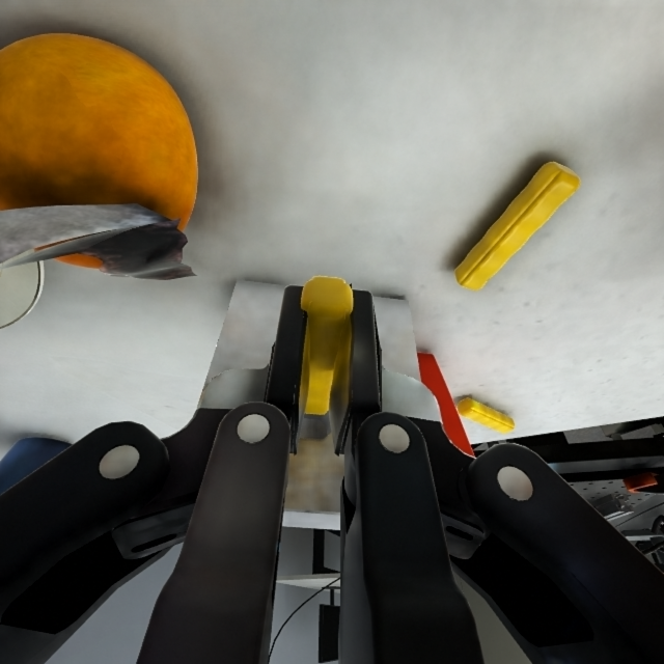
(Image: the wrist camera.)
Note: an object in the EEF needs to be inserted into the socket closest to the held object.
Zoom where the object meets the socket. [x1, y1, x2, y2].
[190, 290, 370, 470]
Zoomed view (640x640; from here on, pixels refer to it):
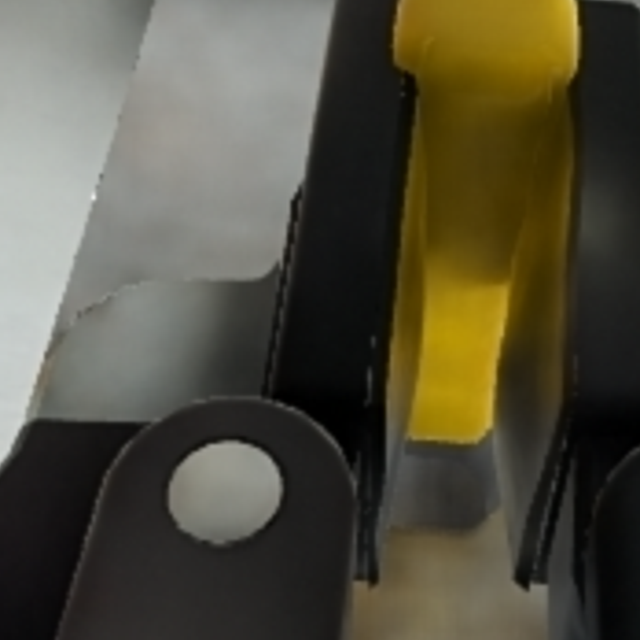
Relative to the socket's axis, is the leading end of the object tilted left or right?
Right
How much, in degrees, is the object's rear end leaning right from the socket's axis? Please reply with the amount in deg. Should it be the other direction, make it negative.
-1.5
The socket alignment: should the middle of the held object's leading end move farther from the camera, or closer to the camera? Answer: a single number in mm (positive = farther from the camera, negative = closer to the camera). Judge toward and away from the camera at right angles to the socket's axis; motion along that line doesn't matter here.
-5.6
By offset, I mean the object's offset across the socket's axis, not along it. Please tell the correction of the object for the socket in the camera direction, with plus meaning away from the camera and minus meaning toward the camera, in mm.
-5.6 mm
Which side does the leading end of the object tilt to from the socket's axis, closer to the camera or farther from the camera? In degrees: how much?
0.4° farther
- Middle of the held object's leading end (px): [442, 388]
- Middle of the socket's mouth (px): [432, 453]
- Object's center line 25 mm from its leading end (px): [462, 241]
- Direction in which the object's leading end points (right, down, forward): [-0.11, 0.64, 0.76]
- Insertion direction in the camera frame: [-0.13, 0.64, 0.76]
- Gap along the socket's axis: 2.8 mm
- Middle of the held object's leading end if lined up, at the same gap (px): [435, 439]
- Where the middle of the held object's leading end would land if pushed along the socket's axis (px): [439, 402]
